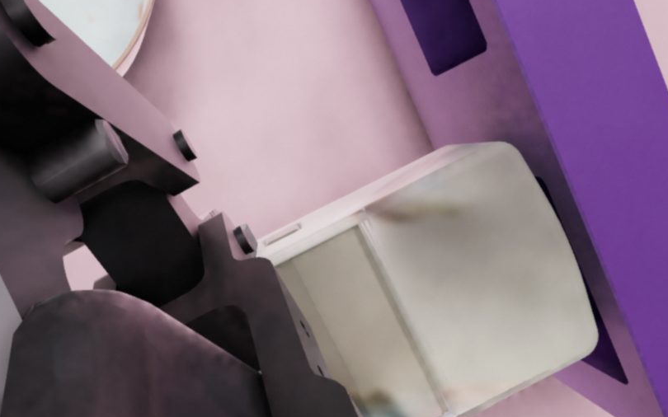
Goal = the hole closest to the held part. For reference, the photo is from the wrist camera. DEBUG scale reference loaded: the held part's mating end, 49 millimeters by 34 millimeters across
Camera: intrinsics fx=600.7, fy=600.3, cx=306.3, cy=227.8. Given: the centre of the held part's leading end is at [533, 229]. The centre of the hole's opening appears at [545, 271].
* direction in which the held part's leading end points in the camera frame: [0.89, -0.45, 0.02]
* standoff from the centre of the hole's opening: 2.2 mm
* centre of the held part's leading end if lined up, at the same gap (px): [537, 275]
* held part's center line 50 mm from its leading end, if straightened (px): [336, 327]
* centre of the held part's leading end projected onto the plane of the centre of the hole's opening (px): [542, 225]
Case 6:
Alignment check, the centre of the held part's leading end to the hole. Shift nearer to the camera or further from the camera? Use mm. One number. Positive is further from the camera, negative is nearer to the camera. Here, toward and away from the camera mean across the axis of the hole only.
+12.3
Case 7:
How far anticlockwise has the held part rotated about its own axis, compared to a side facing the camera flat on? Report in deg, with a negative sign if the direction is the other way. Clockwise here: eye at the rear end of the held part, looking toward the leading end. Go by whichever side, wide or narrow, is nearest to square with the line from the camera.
-18
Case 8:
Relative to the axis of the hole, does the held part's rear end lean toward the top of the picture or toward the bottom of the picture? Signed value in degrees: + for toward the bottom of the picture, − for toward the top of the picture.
0
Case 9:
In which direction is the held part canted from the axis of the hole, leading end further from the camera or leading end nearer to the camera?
nearer
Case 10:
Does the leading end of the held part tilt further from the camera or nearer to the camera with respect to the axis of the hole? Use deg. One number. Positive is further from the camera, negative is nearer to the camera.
-2
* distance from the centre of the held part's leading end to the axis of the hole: 15.7 mm
